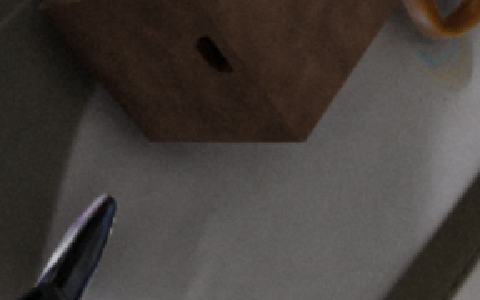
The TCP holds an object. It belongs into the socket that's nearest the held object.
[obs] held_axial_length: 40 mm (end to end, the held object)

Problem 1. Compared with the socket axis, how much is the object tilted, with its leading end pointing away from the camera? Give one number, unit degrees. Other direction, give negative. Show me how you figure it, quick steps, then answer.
Leading end at [105, 198]
10 mm back along its center line: [80, 246]
If it were straight, that would be at [71, 245]
The difference has a component of 3.3 px towards the camera
At about 1.75 px/mm, that's 3.3 / 1.75 = 1.9 mm
Its tail end leans asin(1.9 / 10) = 11° that way, so its leading end points away from the camera
Answer: 11
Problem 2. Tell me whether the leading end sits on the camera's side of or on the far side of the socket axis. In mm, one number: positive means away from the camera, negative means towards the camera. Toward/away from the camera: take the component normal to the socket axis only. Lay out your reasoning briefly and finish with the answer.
Leading end at [105, 198], socket at [212, 55]
Gap along the axis ≈ 33.6 mm
Pushed straight in, it lands at [214, 49]
Its miss has a component of 5.9 px towards the camera
Scale that way ≈ 3.03 px/mm
Offset = 5.9 / 3.03 = 1.9 mm
Answer: -1.9
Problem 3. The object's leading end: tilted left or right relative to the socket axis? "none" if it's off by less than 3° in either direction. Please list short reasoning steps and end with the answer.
Leading end at [105, 198]
10 mm back along its center line: [80, 246]
If it were straight, that would be at [71, 245]
The difference has a component of 7.8 px right
At about 6.29 px/mm, that's 7.8 / 6.29 = 1.2 mm
Its tail end leans asin(1.2 / 10) = 7° that way, so its leading end points left
Answer: Left
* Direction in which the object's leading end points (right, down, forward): [0.41, -0.80, 0.43]
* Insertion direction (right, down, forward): [0.56, -0.79, 0.27]
